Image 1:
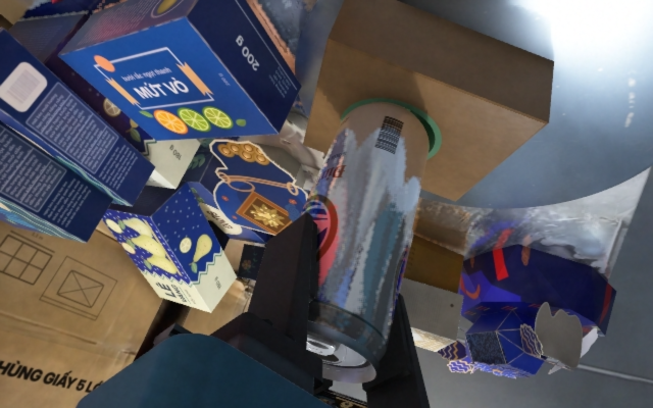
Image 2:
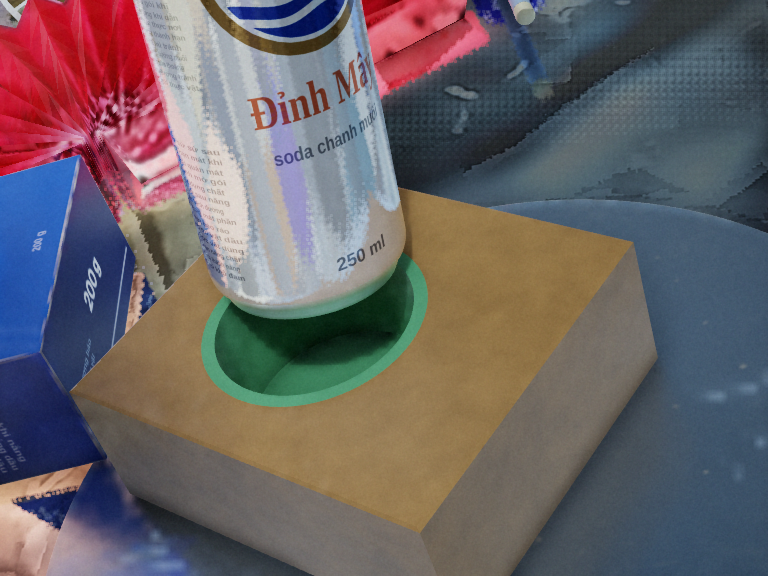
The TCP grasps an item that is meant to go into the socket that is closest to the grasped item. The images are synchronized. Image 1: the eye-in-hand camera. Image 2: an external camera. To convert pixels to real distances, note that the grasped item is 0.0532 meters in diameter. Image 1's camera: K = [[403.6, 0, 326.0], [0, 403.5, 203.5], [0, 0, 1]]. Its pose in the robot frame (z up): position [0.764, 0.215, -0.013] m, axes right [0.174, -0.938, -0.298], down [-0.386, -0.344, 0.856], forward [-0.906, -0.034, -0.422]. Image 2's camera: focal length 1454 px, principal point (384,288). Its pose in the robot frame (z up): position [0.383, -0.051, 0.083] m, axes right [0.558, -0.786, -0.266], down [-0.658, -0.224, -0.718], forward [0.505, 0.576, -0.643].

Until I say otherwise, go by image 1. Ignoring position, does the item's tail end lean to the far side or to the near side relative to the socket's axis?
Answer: Near side
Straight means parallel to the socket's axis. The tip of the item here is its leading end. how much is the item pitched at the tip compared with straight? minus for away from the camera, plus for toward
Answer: -12°
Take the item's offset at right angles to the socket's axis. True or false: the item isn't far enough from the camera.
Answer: True
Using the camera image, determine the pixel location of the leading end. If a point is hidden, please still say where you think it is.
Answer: (384,134)
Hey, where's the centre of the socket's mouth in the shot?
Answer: (389,134)
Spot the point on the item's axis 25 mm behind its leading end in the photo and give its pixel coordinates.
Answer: (375,163)
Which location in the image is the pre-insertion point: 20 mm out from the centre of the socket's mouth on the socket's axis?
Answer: (381,161)
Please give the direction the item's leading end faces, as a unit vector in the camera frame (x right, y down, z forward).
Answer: [0.29, -0.74, 0.60]
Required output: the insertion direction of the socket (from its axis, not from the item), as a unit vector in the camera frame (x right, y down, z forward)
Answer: [0.30, -0.86, 0.42]
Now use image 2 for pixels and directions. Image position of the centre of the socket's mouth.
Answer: (313,318)
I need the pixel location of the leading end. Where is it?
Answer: (312,273)
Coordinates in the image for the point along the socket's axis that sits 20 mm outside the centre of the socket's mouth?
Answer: (290,263)
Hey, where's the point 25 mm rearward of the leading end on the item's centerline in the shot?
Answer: (293,191)
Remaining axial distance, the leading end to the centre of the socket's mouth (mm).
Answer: 7.4 mm
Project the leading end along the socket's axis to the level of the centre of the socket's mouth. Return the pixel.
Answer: (321,293)
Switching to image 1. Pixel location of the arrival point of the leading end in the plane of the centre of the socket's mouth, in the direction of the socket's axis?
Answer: (387,124)
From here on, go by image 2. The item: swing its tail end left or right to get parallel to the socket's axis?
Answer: Left
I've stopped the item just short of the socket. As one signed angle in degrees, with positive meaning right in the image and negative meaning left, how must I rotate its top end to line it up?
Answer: -8°
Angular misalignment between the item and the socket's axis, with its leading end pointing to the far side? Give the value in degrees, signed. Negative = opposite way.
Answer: -9
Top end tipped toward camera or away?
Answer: away
